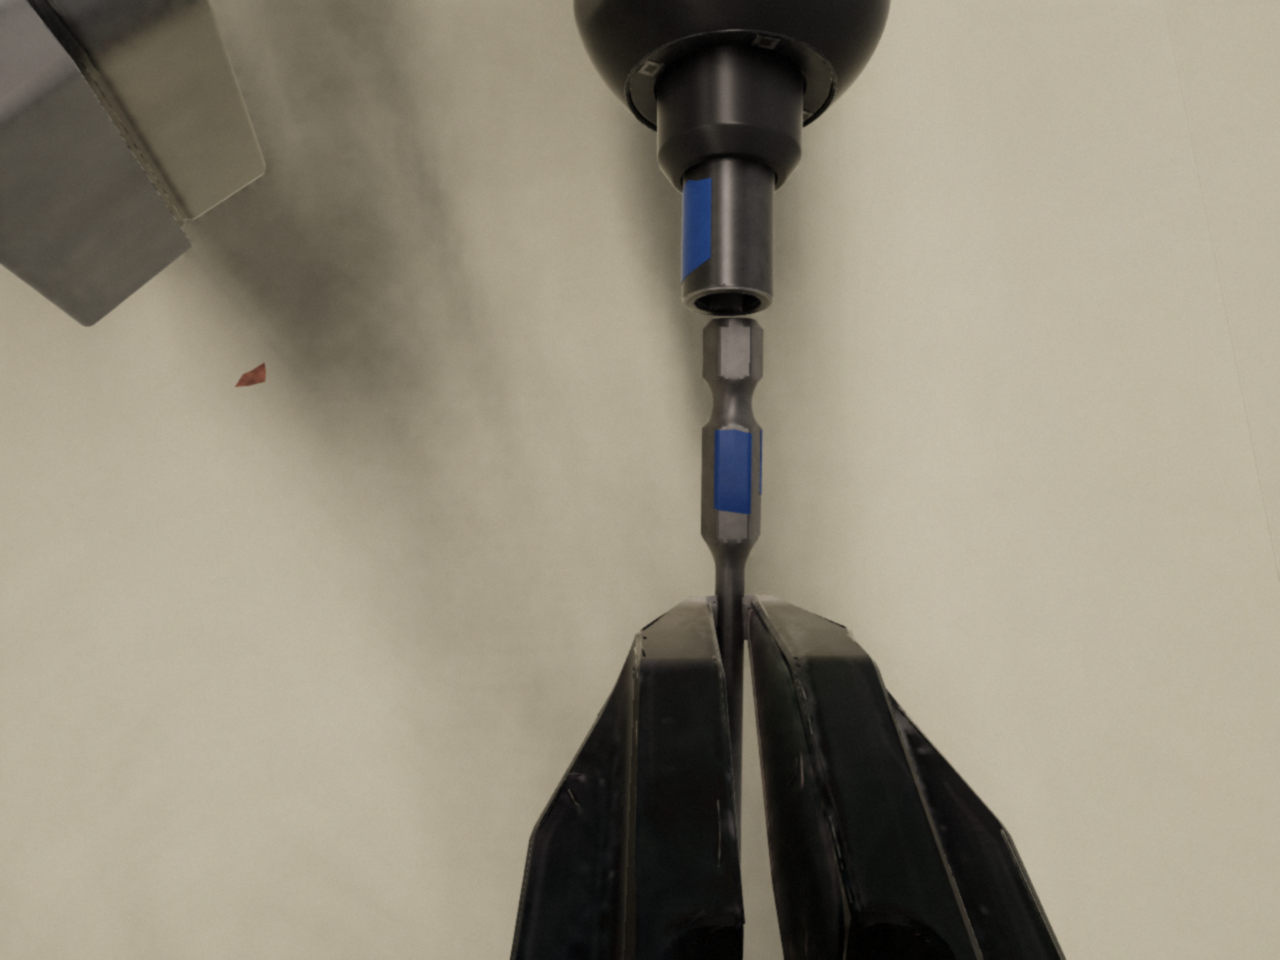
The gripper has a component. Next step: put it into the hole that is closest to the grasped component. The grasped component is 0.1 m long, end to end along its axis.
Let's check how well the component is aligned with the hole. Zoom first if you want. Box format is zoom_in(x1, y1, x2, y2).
zoom_in(570, 230, 890, 550)
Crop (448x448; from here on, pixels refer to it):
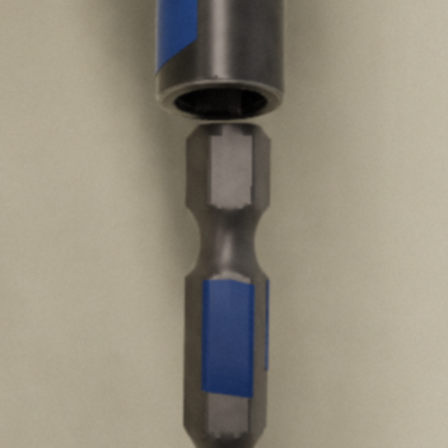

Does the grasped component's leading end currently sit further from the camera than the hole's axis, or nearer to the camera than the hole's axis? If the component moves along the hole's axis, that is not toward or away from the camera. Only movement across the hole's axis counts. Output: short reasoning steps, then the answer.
Leading end at (228, 125), hole at (220, 102)
Gap along the axis ≈ 0.5 mm
Pushed straight in, it lands at (228, 119)
Its miss has a component of 17.5 px further from the camera
Scale that way ≈ 3.63 px/mm
Offset = 17.5 / 3.63 = 4.8 mm
Answer: further

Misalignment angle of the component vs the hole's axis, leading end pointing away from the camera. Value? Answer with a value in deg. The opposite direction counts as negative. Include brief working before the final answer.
If it were straight, the component would be seen about 74° from end-on
It's seen about 84° from end-on
Its rear end leans 84 - 74 = 10° further from the camera, so its leading end points nearer to the camera
Answer: -10

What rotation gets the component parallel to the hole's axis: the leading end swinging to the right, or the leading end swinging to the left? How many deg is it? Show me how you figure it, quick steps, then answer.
Leading end at (228, 125)
20 mm back along its center line: (225, 363)
If it were straight, that would be at (226, 363)
The difference has a component of 0.6 px to the left
At about 12.03 px/mm, that's 0.6 / 12.03 = 0.0 mm
Its rear end leans asin(0.0 / 20) = 0° that way
Answer: 0°

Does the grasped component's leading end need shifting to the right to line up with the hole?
no

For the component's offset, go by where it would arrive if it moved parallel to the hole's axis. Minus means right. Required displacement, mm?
0.6 mm

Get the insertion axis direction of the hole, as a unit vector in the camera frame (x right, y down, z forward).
[0.02, -0.99, 0.10]
